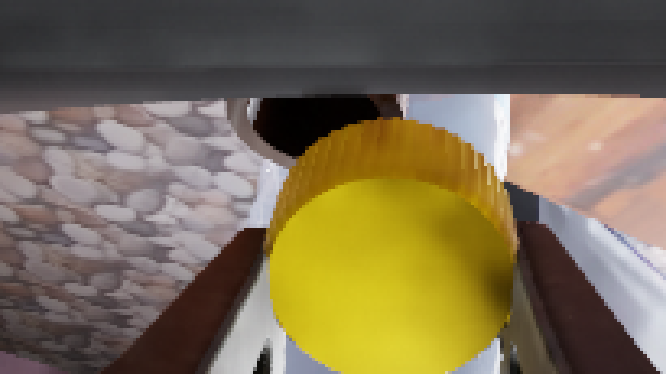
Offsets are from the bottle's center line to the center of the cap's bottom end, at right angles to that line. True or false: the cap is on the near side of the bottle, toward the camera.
False
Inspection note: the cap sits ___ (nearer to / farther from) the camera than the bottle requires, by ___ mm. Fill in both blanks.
Farther from, 3 mm
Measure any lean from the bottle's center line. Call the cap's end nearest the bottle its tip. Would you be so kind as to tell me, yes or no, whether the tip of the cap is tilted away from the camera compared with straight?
Yes
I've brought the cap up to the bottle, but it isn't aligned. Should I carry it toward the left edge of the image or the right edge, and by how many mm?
The left edge, 13 mm
